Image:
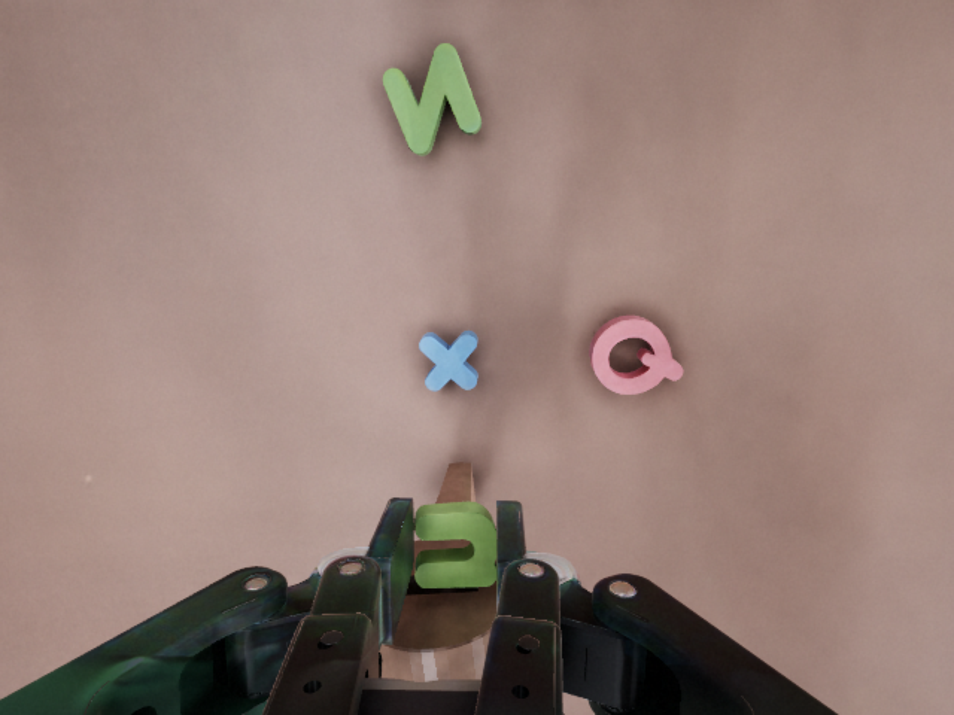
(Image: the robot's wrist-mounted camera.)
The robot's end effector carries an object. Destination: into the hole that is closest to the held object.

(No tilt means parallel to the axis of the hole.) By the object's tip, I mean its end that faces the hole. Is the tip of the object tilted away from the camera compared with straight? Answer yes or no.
no

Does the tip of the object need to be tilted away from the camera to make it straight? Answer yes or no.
yes

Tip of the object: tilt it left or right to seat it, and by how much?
Right by 4.6°

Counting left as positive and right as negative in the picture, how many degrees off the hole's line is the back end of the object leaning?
-4.6°

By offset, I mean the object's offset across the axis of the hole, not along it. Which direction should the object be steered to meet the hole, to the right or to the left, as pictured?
It should be steered to the left.

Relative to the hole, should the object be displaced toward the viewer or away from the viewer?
Away from the viewer

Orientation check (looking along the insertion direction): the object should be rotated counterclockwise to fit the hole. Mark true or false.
False

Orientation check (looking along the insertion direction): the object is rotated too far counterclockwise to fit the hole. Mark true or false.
True

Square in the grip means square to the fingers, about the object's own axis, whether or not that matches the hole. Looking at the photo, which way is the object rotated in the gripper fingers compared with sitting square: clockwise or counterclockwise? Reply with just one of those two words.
counterclockwise

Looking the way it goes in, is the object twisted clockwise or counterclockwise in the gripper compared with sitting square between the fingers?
It's twisted counterclockwise in the gripper.
